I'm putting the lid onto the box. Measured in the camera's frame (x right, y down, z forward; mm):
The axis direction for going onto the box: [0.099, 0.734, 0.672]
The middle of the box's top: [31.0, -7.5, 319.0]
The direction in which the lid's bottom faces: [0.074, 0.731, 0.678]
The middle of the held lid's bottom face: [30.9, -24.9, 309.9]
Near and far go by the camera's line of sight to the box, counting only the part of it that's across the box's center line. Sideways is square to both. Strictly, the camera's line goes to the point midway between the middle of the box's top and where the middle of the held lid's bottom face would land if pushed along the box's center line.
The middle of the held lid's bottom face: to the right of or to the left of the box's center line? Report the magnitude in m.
0.0015 m right
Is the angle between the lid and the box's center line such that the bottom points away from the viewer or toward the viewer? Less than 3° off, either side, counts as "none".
none
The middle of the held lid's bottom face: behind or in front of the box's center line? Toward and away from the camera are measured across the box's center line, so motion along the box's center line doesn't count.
behind
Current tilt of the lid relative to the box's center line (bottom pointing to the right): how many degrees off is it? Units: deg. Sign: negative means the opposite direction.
-1.4
